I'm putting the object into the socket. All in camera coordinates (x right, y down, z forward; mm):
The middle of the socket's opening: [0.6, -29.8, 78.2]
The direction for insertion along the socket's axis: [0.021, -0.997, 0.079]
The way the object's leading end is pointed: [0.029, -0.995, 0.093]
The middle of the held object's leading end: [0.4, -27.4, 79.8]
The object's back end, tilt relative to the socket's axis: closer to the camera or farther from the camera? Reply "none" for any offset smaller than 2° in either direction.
none
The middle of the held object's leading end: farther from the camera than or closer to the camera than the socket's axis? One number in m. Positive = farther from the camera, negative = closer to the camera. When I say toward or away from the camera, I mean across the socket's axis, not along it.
0.0018
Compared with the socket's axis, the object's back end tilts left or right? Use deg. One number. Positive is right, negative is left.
0
